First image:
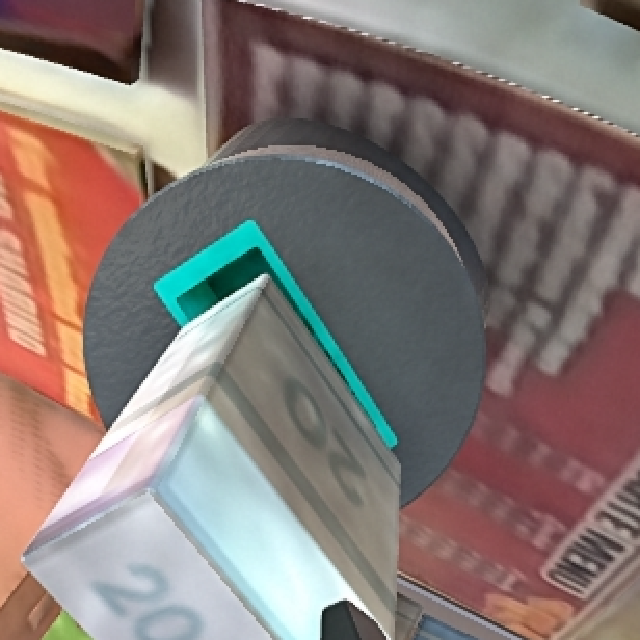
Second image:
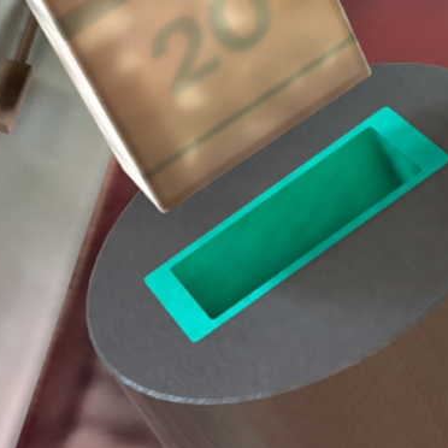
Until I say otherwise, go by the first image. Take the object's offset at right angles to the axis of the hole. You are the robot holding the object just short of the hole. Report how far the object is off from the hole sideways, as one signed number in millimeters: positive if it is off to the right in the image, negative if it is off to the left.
+6.5 mm
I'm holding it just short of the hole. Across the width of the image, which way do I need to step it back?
To the left.
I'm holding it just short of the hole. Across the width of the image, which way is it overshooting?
To the right.
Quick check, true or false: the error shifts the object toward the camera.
True
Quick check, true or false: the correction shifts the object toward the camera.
False
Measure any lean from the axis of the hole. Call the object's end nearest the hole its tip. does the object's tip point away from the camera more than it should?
no
